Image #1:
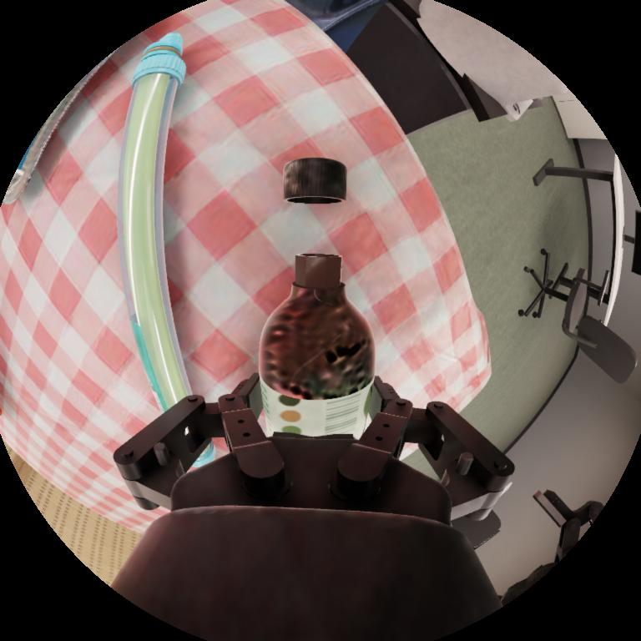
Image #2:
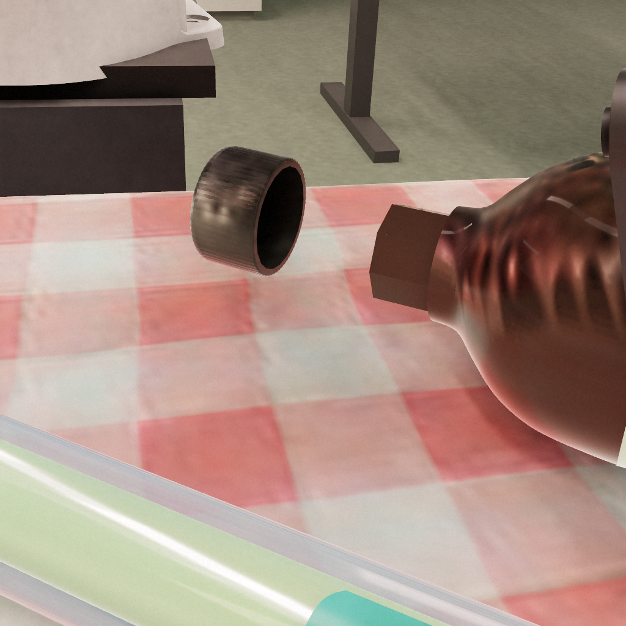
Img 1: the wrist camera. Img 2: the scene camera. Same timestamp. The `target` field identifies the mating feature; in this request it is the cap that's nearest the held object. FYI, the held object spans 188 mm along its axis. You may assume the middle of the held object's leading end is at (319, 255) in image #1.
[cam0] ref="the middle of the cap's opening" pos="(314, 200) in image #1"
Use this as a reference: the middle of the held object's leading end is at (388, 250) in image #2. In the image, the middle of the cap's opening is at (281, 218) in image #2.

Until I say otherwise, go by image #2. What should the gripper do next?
Shift the held object 1.4 mm up in the image and 4.9 mm toward the camera. Then push it straight in.
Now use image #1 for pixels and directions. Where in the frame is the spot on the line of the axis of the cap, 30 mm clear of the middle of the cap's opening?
(313, 264)
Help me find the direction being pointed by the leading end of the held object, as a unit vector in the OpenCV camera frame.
[0.03, -0.94, -0.34]
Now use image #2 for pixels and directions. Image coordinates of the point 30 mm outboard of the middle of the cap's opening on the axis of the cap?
(400, 247)
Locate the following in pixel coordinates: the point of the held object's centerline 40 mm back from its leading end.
(561, 289)
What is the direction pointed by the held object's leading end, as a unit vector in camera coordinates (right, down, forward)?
[-0.90, -0.23, 0.36]
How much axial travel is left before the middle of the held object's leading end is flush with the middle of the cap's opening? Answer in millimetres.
26.1 mm
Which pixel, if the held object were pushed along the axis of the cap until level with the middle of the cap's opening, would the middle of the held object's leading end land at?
(287, 226)
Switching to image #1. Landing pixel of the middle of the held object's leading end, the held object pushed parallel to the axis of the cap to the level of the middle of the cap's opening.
(320, 201)
